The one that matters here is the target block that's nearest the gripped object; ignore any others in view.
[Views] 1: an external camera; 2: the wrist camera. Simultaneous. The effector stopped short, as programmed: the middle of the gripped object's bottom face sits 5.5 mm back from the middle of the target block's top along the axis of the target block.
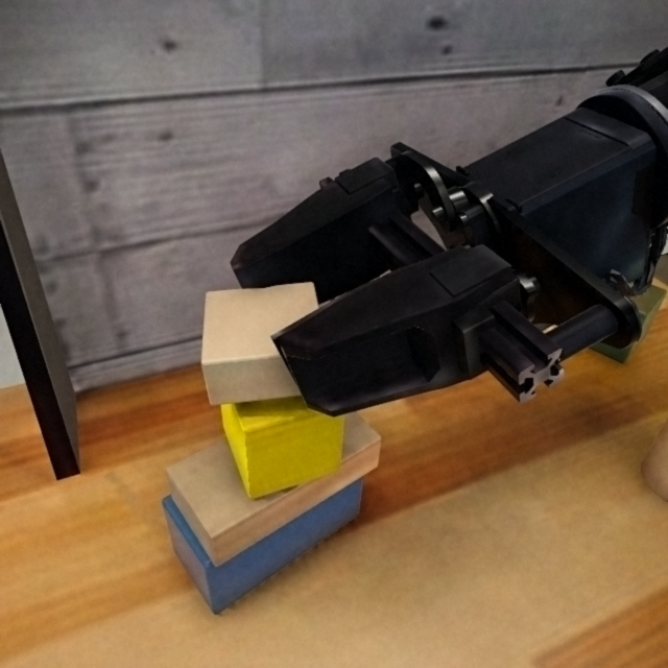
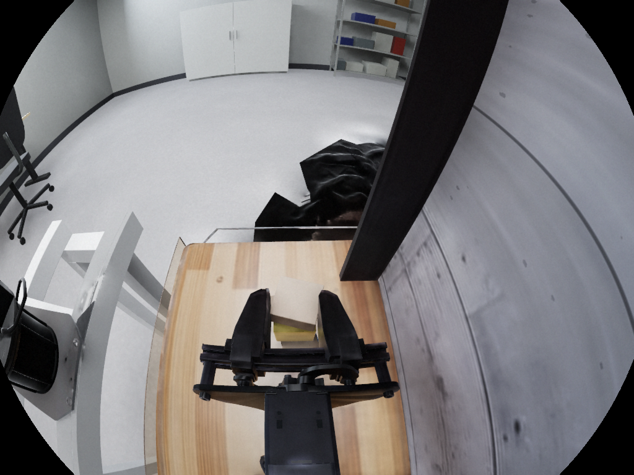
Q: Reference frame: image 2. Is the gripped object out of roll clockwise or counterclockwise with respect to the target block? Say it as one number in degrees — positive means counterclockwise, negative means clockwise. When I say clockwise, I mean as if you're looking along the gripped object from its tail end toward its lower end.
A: -15

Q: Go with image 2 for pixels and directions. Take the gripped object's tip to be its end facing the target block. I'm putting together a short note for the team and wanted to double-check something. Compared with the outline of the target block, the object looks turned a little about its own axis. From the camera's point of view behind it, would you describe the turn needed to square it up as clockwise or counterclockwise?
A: Counterclockwise

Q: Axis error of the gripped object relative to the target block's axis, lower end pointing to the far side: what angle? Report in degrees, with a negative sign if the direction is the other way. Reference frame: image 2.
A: -3

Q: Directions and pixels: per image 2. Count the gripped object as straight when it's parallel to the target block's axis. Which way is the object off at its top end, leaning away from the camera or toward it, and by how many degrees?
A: Away from the camera, 3°

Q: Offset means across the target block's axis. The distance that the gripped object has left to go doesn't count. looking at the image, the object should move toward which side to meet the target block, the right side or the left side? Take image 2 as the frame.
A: the left side

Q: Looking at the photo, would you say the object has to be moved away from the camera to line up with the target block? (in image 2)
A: No

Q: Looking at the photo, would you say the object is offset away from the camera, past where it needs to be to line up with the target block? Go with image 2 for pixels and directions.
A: Yes

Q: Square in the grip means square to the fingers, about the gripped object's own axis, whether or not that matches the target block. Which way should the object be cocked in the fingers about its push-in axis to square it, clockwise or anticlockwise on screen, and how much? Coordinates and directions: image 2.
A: anticlockwise, 14°
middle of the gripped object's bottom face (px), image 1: (267, 361)
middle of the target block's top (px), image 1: (278, 378)
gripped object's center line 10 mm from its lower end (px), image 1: (263, 331)
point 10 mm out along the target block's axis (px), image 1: (277, 349)
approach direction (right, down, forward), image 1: [-0.04, 0.79, 0.62]
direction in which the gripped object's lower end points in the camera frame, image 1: [0.02, 0.79, 0.62]
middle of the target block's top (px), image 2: (294, 313)
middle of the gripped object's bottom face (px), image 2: (296, 307)
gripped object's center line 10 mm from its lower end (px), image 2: (297, 301)
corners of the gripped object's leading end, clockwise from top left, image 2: (281, 285), (321, 294), (313, 332), (269, 321)
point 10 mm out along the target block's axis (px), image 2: (294, 308)
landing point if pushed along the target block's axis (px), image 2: (296, 310)
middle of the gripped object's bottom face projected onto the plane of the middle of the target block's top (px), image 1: (268, 376)
